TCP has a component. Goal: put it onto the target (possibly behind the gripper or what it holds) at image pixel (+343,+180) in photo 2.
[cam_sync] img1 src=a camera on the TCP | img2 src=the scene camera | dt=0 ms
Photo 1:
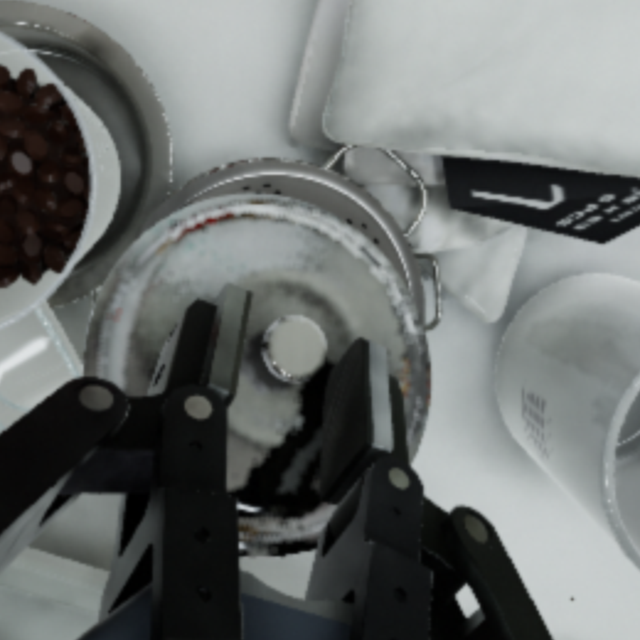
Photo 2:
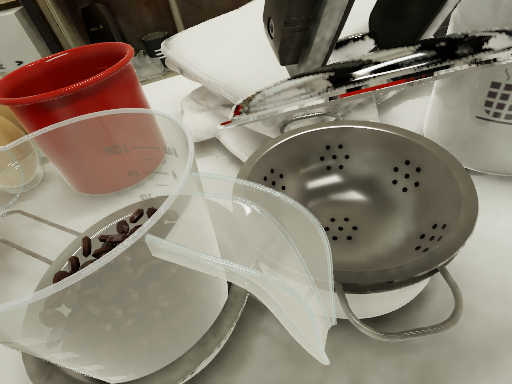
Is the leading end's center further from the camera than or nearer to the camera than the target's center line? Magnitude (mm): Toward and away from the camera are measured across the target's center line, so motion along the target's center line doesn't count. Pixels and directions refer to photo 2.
nearer, 3 mm
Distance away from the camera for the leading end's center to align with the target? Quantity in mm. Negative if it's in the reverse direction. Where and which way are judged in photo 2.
3
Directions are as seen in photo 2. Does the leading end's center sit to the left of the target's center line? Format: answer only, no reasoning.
no
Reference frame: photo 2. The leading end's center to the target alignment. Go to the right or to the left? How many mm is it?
left, 4 mm
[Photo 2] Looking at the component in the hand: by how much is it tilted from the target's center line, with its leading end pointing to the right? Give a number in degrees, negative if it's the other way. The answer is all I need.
12
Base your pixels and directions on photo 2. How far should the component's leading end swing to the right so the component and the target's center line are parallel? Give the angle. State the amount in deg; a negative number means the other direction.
-12
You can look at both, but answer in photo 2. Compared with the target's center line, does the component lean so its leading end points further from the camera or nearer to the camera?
nearer
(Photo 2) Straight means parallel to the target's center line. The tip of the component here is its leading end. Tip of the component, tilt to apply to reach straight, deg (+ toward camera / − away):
-28°
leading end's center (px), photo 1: (273, 361)
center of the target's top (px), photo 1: (274, 315)
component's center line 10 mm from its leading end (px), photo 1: (286, 353)
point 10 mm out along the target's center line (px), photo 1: (274, 321)
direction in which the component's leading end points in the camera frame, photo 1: [-0.44, 0.35, 0.82]
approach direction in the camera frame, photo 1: [-0.16, -0.06, 0.99]
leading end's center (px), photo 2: (358, 97)
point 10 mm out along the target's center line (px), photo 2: (344, 162)
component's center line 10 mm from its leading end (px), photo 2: (353, 66)
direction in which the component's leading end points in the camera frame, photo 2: [0.22, 0.95, 0.21]
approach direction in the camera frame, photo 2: [0.16, 0.72, 0.68]
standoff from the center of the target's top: 41 mm
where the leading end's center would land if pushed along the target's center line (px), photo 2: (351, 185)
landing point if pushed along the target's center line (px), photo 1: (270, 329)
